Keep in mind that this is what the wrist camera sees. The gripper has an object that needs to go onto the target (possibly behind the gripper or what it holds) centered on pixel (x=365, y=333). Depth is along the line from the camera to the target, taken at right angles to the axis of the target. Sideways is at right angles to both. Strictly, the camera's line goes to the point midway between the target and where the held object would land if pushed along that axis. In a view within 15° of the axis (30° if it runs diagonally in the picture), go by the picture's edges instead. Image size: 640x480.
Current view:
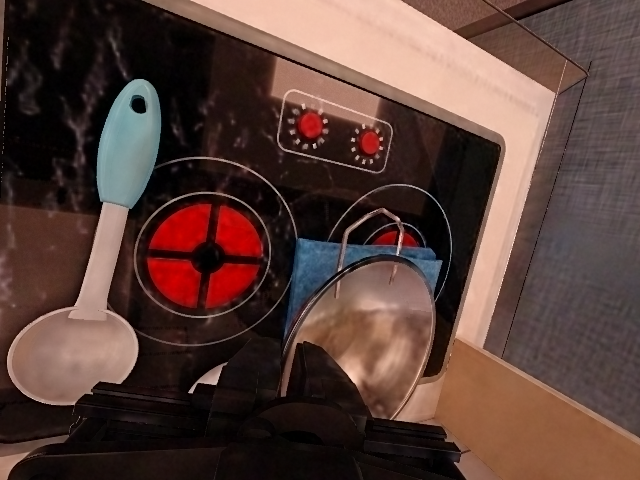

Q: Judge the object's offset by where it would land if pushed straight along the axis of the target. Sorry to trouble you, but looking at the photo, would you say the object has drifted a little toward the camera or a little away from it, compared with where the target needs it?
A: toward
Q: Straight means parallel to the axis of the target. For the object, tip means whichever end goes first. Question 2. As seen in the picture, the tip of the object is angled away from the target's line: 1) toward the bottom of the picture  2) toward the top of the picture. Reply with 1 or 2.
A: 1
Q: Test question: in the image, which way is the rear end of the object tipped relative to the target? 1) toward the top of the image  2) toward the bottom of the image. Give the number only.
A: 1
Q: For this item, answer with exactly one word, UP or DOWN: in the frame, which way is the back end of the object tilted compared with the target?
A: UP
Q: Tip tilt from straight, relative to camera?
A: 5.4° toward the camera.
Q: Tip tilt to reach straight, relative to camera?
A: 5.4° away from the camera.
